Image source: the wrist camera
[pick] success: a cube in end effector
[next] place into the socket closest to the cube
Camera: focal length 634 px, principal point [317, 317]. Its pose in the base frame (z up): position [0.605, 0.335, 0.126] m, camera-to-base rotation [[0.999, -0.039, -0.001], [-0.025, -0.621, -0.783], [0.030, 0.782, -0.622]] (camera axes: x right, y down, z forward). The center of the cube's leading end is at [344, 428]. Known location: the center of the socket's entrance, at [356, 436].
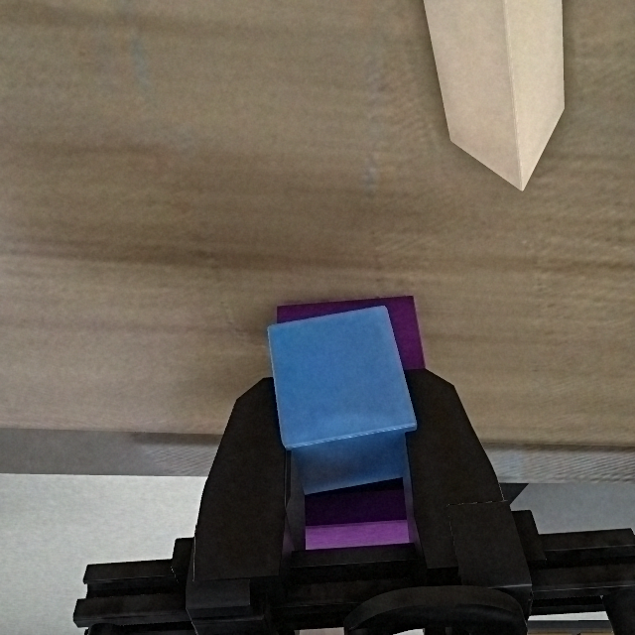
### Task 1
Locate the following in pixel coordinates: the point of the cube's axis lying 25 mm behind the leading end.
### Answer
[338, 379]
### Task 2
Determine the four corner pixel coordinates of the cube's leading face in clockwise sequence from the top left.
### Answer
[283, 384], [386, 366], [413, 476], [298, 496]
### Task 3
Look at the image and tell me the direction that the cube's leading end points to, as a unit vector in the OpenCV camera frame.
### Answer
[0.09, 0.56, 0.82]
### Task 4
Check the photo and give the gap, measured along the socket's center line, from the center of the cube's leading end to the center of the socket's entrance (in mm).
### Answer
11.6 mm
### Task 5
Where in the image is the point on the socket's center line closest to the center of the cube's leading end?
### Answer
[355, 414]
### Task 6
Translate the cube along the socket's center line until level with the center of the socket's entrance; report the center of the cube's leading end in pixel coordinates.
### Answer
[346, 449]
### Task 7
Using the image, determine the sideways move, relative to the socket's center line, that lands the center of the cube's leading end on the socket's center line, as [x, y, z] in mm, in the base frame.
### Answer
[2.8, 0.1, -3.6]
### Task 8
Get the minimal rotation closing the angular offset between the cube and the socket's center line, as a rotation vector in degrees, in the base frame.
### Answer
[-4, 0, -1]
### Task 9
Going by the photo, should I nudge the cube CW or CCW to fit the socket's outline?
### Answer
Nudge it 6° CW.
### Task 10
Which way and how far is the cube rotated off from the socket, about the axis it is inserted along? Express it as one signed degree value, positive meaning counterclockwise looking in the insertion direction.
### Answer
+6°
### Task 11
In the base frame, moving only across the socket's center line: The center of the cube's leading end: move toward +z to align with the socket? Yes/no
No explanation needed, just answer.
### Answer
no
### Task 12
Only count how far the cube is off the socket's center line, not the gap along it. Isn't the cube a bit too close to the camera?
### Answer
Yes
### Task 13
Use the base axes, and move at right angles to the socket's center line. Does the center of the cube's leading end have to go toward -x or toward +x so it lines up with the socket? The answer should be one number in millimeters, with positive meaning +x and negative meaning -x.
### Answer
2.8
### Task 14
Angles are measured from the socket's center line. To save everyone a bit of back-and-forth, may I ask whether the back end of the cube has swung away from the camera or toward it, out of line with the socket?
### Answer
Toward
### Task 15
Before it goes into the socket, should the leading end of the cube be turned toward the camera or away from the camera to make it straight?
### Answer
toward
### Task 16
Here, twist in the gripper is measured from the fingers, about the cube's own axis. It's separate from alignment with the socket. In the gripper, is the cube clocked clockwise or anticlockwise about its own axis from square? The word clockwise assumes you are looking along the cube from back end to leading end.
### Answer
anticlockwise
